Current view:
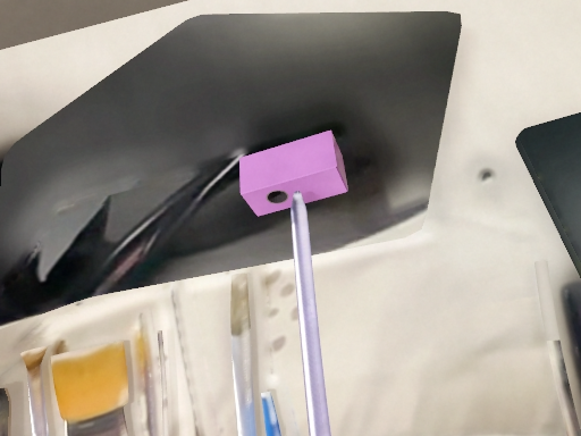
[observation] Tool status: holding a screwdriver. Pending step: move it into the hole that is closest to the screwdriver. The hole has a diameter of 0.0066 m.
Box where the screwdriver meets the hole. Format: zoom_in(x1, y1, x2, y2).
zoom_in(200, 120, 340, 260)
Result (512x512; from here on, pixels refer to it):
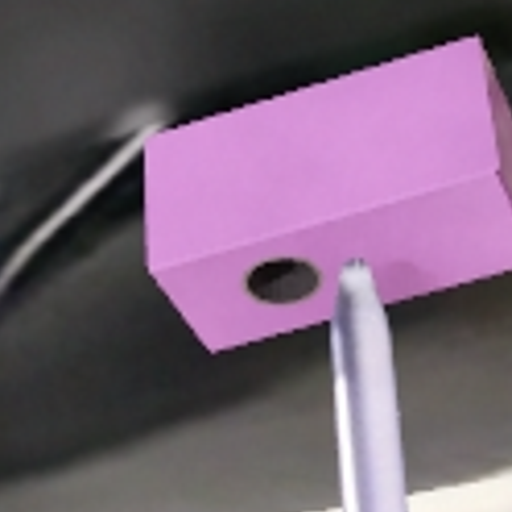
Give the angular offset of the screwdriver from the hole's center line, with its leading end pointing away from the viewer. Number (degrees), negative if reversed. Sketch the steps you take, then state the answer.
If it were straight, the screwdriver would be seen about 53° from end-on
It's seen about 54° from end-on
Its tail end leans 54 - 53 = 1° away from the viewer, so its leading end points toward the viewer
Answer: -1
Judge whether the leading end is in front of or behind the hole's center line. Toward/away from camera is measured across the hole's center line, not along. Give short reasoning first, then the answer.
Leading end at [354, 266], hole at [282, 281]
Gap along the axis ≈ 3.9 mm
Pushed straight in, it lands at [350, 231]
Its miss has a component of 43.4 px toward the viewer
Scale that way ≈ 6.69 px/mm
Offset = 43.4 / 6.69 = 6.5 mm
Answer: in front
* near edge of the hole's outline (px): [280, 259]
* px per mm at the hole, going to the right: 10.8
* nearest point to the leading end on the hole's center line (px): [285, 315]
